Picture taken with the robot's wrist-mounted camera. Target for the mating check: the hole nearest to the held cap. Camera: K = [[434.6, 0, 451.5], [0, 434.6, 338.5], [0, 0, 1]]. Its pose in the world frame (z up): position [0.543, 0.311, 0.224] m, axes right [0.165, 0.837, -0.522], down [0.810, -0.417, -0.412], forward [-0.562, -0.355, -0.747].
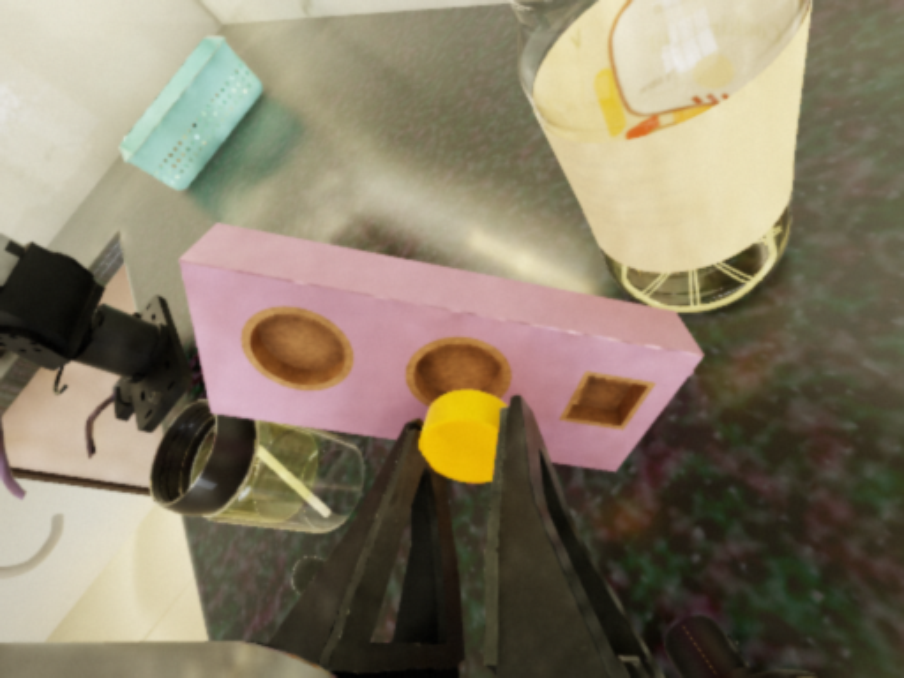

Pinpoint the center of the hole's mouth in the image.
(458, 378)
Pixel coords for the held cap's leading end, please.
(472, 420)
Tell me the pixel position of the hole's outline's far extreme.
(458, 408)
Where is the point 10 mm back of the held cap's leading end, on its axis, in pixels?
(467, 445)
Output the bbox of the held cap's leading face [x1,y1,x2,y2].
[427, 387, 517, 450]
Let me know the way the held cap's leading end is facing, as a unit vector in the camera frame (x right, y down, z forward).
[0.16, -0.59, 0.79]
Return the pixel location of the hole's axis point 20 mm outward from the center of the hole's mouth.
(457, 423)
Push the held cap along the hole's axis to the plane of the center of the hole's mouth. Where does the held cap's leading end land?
(471, 383)
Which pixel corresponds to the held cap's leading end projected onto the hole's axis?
(457, 415)
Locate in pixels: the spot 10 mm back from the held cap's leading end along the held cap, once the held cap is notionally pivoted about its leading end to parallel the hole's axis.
(472, 446)
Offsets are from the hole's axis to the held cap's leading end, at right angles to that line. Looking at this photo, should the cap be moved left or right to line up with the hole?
It should be moved left.
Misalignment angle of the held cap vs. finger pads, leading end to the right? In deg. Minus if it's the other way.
0
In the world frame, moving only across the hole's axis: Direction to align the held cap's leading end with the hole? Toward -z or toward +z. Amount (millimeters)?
+z, 4.4 mm
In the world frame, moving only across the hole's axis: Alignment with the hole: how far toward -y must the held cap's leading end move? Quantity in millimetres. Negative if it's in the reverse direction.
2.3
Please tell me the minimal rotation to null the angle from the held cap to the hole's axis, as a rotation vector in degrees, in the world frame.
[-2, 6, 5]
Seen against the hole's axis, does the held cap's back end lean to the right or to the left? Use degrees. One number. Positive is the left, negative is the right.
8
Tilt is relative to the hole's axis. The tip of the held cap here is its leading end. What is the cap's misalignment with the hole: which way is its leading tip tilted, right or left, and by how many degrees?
Right, 8 degrees
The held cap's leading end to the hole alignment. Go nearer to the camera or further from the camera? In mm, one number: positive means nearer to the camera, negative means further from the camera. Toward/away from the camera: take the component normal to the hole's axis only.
2.8
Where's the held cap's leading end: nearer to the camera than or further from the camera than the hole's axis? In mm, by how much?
Further, 2.8 mm
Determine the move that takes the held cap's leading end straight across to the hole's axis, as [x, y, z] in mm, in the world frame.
[-1.6, -2.3, 4.4]
